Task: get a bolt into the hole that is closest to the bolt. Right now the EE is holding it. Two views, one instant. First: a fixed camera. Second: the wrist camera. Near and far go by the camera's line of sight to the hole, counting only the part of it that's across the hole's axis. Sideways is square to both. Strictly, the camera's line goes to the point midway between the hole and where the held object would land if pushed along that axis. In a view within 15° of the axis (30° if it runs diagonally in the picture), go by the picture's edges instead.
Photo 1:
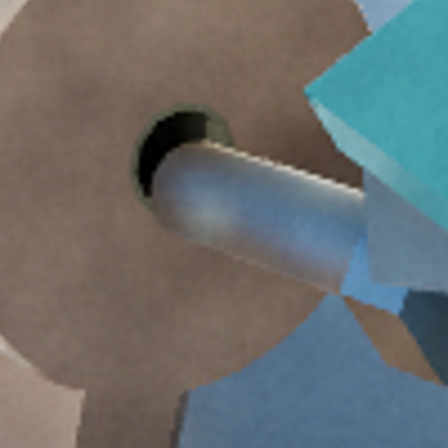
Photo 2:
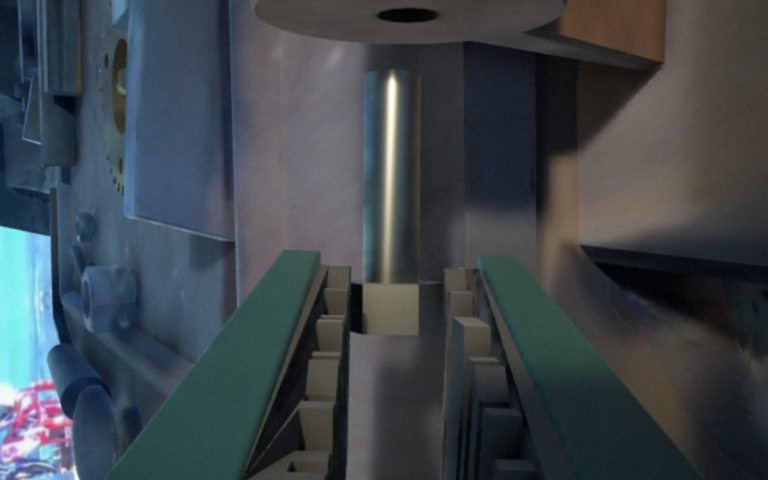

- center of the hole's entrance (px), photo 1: (183, 160)
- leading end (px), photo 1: (191, 188)
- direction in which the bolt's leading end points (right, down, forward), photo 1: [-0.70, -0.17, 0.69]
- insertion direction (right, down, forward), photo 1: [-0.65, -0.23, 0.72]
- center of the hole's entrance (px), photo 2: (408, 15)
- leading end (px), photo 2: (392, 75)
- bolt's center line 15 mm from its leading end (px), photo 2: (391, 216)
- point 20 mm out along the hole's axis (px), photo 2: (407, 210)
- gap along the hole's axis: 6 mm
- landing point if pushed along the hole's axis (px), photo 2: (392, 20)
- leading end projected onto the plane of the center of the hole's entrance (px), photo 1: (144, 165)

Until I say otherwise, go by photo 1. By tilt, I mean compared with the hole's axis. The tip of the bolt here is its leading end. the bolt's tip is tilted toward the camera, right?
yes

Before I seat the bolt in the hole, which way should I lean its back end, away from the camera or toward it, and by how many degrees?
Toward the camera, by 2 degrees.

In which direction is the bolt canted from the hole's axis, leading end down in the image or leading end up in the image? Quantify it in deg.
4° down

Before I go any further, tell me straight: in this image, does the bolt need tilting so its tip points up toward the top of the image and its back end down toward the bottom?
Yes

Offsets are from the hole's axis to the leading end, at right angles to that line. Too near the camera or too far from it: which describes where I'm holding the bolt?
Too near the camera.

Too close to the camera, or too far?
Too close.

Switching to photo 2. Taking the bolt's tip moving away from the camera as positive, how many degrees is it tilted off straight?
5°

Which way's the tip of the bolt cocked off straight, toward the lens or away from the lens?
Away

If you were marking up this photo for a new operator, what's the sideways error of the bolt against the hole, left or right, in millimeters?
Left, 2 mm

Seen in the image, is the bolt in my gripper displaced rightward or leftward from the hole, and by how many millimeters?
Leftward, 2 mm

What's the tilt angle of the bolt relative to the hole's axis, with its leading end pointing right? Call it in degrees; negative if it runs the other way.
0
